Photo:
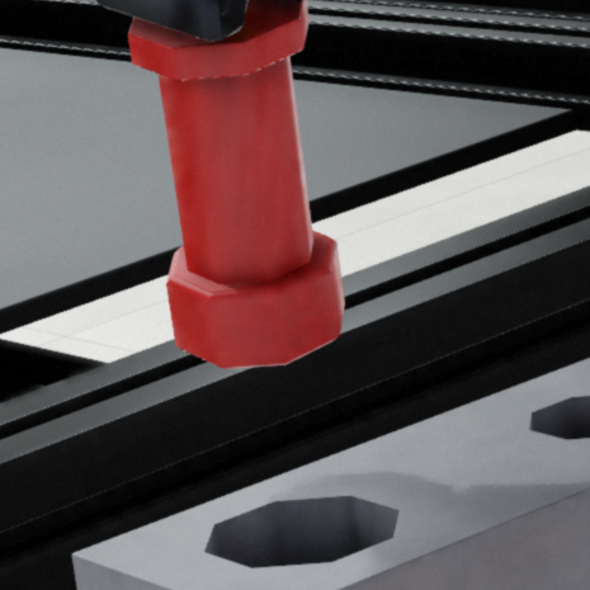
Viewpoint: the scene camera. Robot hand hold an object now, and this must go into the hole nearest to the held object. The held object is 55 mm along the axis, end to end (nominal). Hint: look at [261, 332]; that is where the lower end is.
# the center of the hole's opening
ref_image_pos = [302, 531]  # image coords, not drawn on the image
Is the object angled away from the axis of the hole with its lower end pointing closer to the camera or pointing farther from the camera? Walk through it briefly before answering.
If it were straight, the object would be seen about 74° from end-on
It's seen about 63° from end-on
Its rear end leans 74 - 63 = 11° closer to the camera, so its lower end points farther from the camera
Answer: Farther
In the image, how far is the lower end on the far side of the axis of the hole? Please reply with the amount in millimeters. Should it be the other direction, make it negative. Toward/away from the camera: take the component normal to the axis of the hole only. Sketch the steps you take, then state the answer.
Lower end at [261, 332], hole at [302, 531]
Gap along the axis ≈ 20.4 mm
Pushed straight in, it lands at [283, 497]
Its miss has a component of 35.3 px farther from the camera
Scale that way ≈ 2.9 px/mm
Offset = 35.3 / 2.9 = 12.2 mm
Answer: +12.2
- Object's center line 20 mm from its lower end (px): [239, 175]
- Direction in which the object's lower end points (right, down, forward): [0.15, 0.88, 0.46]
